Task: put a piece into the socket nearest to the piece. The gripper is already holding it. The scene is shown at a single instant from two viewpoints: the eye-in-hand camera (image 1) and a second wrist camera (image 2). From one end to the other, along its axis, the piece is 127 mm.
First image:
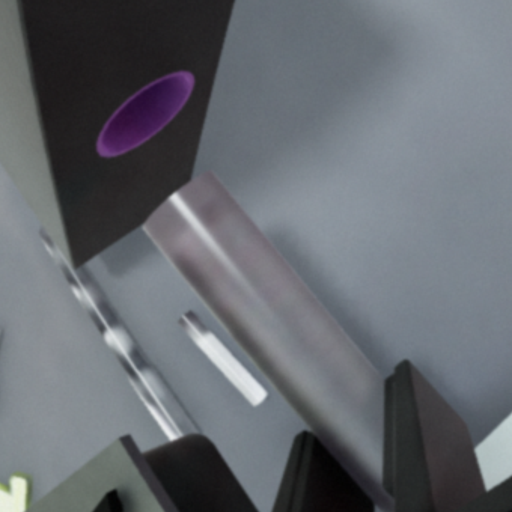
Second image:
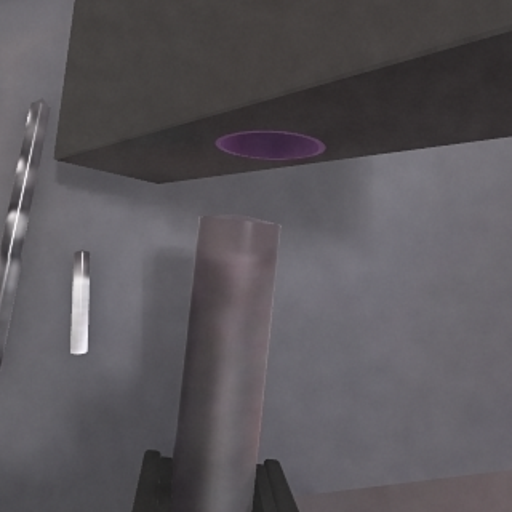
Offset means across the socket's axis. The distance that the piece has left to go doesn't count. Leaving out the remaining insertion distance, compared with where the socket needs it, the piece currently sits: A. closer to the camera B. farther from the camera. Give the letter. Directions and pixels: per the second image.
A
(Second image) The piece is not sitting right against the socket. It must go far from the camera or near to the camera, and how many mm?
Far from the camera, by 1.5 mm.
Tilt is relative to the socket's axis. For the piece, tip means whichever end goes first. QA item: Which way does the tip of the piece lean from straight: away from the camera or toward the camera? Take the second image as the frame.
The tip leans 6° toward the camera.
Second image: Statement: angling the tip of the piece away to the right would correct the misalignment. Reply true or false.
false
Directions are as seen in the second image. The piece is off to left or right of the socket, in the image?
Left
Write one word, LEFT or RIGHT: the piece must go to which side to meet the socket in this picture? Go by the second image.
RIGHT
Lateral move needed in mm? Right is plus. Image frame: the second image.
6.5 mm
